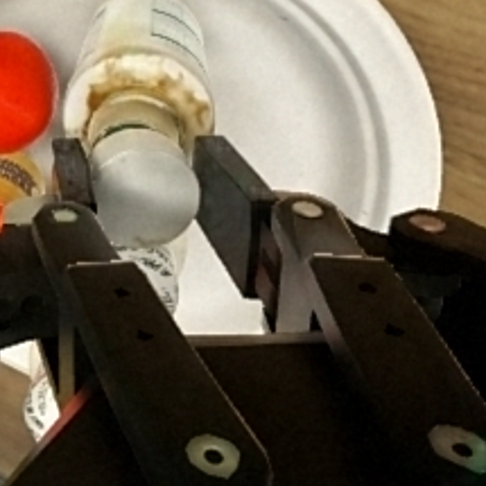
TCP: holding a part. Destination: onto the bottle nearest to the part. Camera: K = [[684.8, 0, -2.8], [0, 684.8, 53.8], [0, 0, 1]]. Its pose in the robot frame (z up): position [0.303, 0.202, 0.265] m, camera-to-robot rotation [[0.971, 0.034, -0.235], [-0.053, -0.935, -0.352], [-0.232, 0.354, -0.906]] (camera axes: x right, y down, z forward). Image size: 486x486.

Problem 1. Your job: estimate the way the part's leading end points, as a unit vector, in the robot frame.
[-0.25, -0.09, -0.96]
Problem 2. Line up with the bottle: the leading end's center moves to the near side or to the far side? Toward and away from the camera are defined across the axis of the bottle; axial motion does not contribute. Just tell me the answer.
Near side
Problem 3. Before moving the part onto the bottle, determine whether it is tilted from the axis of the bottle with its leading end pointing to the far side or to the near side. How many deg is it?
6° to the far side
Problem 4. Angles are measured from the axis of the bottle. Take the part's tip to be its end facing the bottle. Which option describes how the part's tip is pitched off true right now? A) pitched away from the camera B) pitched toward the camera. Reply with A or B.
A
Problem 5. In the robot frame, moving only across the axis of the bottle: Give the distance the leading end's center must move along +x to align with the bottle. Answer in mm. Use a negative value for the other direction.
-0.5
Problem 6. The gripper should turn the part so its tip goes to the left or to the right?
So the tip goes to the right.
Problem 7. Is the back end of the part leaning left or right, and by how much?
Right, 14°
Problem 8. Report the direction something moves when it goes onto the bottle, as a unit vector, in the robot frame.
[0.00, 0.00, -1.00]
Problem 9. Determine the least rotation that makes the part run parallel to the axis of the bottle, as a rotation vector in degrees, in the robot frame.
[5, -15, 0]
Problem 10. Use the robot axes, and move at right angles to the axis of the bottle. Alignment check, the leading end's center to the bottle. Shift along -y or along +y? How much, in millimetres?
2.9 mm +y
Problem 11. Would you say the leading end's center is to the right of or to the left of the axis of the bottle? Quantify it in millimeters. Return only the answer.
0.7 mm right
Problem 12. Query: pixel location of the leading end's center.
(134, 178)
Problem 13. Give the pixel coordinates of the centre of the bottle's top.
(133, 157)
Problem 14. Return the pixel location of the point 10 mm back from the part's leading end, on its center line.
(143, 198)
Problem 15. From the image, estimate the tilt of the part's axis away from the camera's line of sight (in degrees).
28
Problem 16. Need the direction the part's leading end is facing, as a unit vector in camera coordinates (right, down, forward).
[-0.02, -0.27, 0.96]
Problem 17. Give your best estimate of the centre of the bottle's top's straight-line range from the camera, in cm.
17.9 cm
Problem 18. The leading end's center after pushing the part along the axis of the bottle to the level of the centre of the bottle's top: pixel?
(135, 167)
